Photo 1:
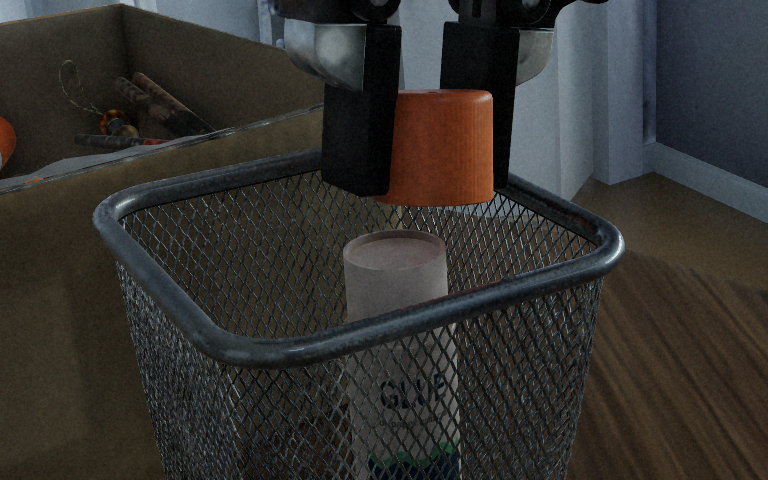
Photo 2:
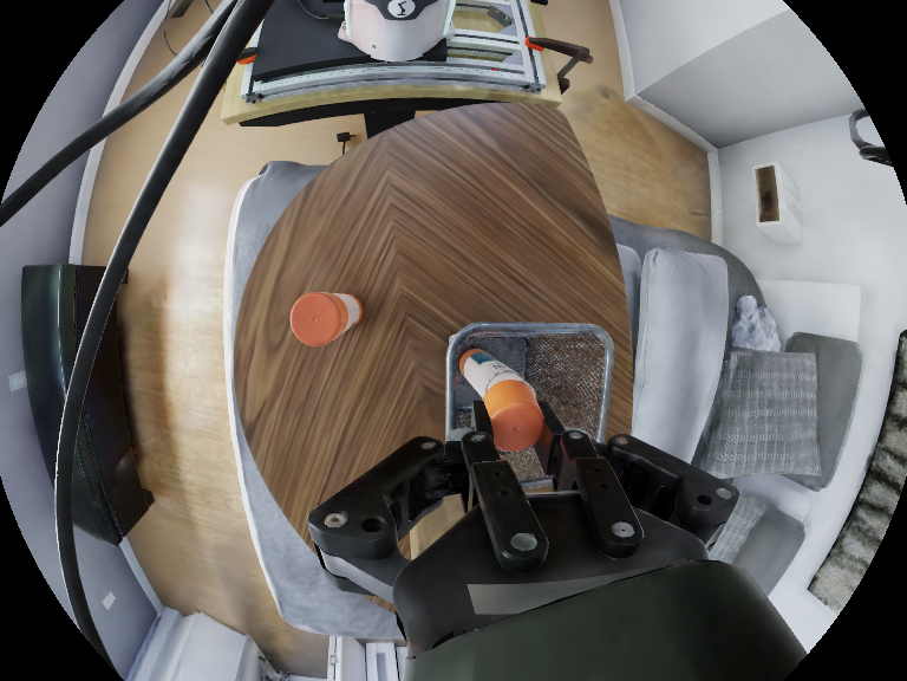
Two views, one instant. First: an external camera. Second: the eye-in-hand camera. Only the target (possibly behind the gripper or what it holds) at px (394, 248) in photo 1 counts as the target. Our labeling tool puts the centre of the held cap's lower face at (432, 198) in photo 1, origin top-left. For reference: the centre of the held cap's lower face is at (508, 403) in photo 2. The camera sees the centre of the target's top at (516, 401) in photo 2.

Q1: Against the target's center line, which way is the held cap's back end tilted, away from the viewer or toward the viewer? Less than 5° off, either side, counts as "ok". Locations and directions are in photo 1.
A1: away
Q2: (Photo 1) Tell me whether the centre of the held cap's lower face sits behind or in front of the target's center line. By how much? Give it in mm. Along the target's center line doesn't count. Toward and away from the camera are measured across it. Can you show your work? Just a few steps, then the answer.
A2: Photo 1: leading end at (432, 198), target at (394, 248)
Photo 2: leading end at (508, 403), target at (516, 401)
Let g be the gap along the axis, d the offset away from photo 1's camera, and s the offset to the right in photo 1
s ≈ 9.5 mm
In photo 1 it looks 10.9 mm out along the axis: 0.91 g + 0.4 d - 0.01 s = 10.9
In photo 2 it looks 3.7 mm across the axis (down is positive): 0.98 d + 0.18 s = 3.7
Solving: g = 11.2 mm, d = 2.0 mm
Answer: 2.0 mm behind
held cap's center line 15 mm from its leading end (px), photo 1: (432, 133)
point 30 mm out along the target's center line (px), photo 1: (386, 125)
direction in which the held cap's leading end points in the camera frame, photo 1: [0.01, 0.99, 0.17]
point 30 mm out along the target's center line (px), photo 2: (539, 420)
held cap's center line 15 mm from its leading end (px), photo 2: (513, 418)
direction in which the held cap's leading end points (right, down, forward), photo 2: [-0.01, -0.31, 0.95]
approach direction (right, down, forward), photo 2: [-0.18, -0.13, 0.98]
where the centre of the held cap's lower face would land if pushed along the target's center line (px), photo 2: (501, 397)
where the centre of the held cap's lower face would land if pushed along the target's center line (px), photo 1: (434, 242)
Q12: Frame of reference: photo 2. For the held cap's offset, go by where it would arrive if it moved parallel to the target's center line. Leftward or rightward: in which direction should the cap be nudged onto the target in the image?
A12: Rightward
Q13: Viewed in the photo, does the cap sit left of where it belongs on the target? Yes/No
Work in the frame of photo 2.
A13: Yes
